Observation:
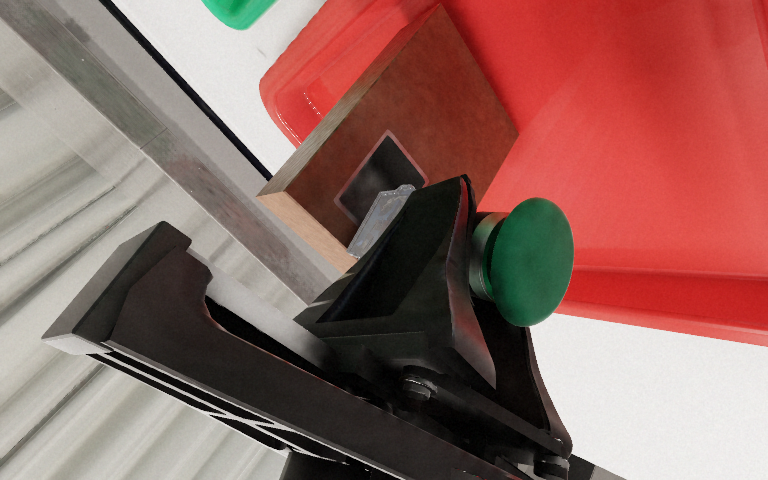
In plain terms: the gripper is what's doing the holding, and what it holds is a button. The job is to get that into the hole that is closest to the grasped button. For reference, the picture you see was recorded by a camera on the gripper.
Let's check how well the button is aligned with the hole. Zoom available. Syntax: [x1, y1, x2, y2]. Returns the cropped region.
[340, 100, 640, 400]
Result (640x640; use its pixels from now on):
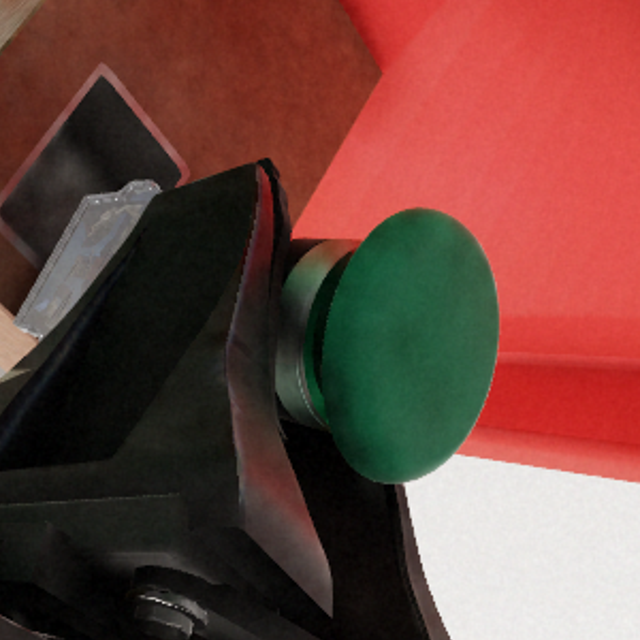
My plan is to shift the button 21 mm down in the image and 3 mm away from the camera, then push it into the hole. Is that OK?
Not yet. That move goes the wrong way. Swing the button's rear end 4° up in the image, pivoting on its leading end. Twist it 8° clockwise, as seen from its rear end. Move the button 21 mm up in the image and 3 mm away from the camera. Then guide it straight in.
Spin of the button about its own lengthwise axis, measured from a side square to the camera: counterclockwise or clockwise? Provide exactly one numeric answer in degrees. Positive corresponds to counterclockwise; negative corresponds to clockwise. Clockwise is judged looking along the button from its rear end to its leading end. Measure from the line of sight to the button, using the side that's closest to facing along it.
-24
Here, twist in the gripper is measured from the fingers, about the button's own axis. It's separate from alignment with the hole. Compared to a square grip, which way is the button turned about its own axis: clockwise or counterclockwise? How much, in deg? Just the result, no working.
6° counterclockwise
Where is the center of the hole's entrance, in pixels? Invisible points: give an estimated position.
[97, 191]
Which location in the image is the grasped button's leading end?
[95, 295]
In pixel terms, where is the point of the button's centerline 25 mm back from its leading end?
[180, 309]
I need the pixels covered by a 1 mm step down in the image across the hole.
4.9
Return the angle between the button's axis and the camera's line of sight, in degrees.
38
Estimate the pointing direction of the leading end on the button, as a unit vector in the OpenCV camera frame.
[-0.60, -0.10, 0.79]
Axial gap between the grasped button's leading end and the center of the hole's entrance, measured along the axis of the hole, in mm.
2 mm
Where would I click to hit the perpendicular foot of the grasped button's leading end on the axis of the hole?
[101, 191]
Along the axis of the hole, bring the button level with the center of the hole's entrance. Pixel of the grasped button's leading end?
[91, 295]
